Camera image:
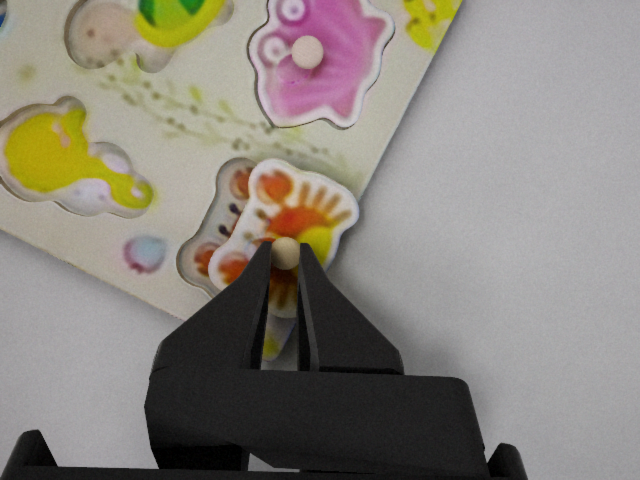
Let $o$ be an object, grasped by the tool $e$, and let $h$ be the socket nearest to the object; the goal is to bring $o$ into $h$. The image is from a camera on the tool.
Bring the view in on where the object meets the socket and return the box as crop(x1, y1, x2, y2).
crop(130, 20, 510, 400)
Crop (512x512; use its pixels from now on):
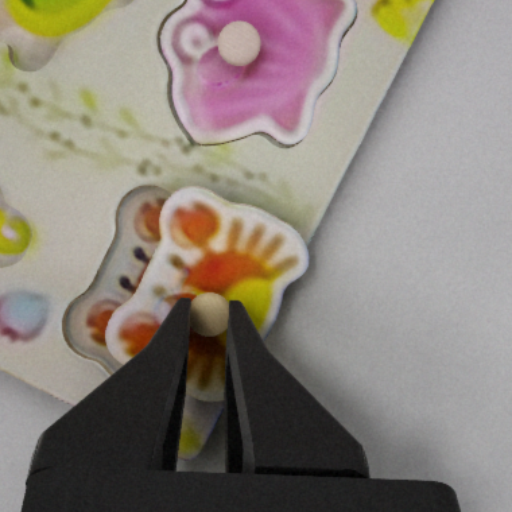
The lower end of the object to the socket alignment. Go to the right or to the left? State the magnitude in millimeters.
Left, 16.1 mm
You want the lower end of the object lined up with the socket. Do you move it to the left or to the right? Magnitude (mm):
Left, 16.1 mm
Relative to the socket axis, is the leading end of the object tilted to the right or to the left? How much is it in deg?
Left, 7.0°
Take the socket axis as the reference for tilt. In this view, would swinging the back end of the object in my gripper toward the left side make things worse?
No
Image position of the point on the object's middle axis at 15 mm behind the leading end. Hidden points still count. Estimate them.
(205, 311)
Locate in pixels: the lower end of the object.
(205, 295)
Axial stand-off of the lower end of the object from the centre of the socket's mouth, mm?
Can't tell exactly from nearly end-on: roughly 5 to 27 mm. A look from the side would help.
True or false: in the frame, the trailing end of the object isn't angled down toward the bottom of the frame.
False
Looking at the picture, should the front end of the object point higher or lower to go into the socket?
lower
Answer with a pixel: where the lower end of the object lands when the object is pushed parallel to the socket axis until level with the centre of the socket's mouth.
(209, 293)
